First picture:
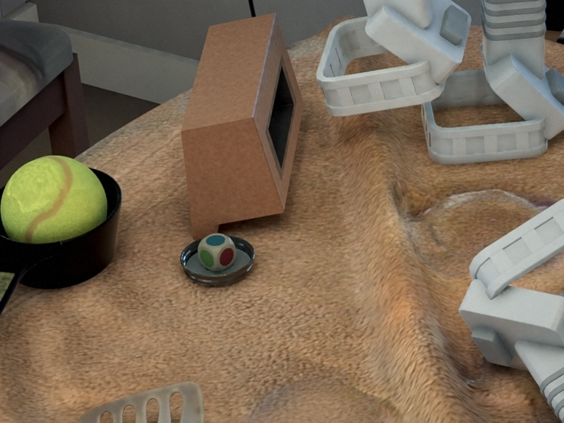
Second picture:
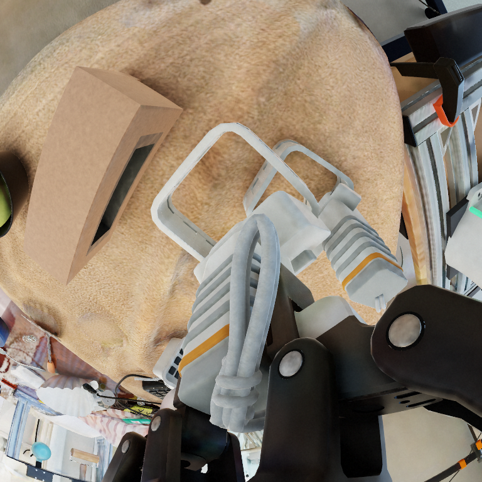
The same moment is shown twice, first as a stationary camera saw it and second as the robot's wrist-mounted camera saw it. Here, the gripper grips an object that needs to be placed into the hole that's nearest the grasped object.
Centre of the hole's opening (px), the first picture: [281, 116]
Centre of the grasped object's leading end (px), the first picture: [328, 70]
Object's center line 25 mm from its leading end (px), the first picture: [365, 64]
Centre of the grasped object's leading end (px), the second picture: [185, 162]
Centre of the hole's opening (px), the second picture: [119, 195]
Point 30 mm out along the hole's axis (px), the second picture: [154, 221]
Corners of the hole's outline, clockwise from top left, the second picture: [135, 149], [155, 143], [110, 228], [90, 246]
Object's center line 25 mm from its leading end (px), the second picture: [217, 190]
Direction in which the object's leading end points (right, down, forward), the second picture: [-0.73, -0.62, -0.27]
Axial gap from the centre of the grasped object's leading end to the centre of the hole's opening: 26.6 mm
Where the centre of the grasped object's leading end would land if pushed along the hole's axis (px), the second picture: [150, 137]
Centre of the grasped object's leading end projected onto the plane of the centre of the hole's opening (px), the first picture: [288, 78]
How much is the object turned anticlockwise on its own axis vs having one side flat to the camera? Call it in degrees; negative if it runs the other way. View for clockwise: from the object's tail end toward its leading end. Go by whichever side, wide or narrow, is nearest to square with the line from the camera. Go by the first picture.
29
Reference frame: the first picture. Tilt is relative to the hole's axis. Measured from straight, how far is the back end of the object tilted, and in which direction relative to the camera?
5°, toward the camera
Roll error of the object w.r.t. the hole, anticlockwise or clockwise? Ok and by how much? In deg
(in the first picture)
Anticlockwise, 1°
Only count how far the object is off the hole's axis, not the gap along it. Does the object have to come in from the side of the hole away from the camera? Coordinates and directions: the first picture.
Yes
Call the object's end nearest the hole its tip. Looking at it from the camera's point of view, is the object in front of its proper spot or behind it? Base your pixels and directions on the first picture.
behind
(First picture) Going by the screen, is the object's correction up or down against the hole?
The correction is down on the screen.
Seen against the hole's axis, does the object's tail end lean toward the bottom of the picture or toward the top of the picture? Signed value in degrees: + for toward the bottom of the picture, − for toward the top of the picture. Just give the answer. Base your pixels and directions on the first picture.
2
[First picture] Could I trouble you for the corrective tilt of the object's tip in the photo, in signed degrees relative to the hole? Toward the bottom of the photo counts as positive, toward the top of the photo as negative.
+2°
